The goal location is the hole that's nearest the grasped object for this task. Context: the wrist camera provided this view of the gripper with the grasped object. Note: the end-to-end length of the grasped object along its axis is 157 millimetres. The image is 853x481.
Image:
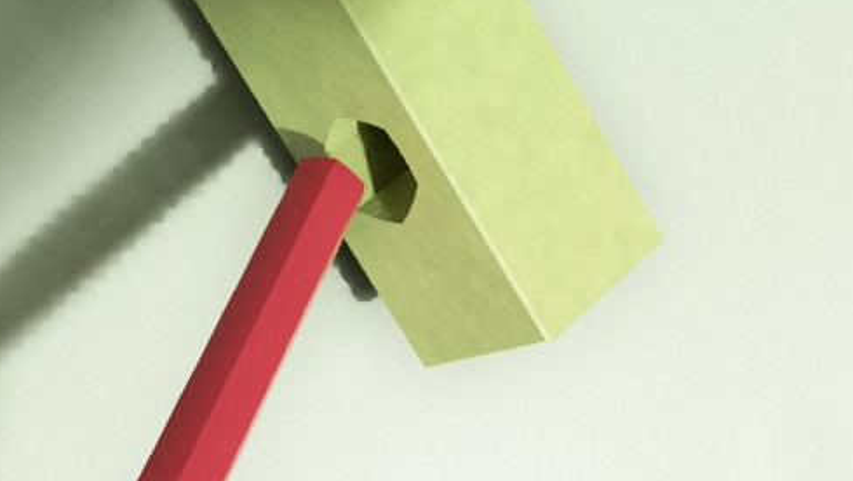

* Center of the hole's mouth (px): (369, 171)
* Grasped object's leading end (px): (329, 183)
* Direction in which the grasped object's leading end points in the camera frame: [0.38, -0.79, 0.49]
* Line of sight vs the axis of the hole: 54 degrees
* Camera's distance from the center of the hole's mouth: 16.9 cm
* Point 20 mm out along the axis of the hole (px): (241, 267)
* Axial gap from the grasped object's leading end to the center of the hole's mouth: 3 mm
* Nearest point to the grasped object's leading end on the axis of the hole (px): (350, 185)
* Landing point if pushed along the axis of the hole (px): (348, 169)
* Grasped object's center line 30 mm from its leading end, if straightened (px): (130, 332)
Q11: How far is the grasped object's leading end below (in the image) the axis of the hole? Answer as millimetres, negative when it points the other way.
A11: -2
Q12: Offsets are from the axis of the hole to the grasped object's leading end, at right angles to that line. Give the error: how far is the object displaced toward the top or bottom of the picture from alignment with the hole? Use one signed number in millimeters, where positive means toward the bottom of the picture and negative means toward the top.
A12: -2 mm
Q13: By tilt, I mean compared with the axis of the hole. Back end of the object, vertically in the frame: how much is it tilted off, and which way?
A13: 21°, down
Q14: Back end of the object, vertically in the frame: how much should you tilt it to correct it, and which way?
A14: 21°, up
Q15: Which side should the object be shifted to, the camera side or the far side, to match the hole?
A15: The camera side, 3 mm.
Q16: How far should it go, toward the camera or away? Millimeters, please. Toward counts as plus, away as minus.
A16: +3 mm
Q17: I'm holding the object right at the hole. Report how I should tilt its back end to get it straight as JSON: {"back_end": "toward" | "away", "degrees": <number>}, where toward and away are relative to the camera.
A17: {"back_end": "away", "degrees": 8}
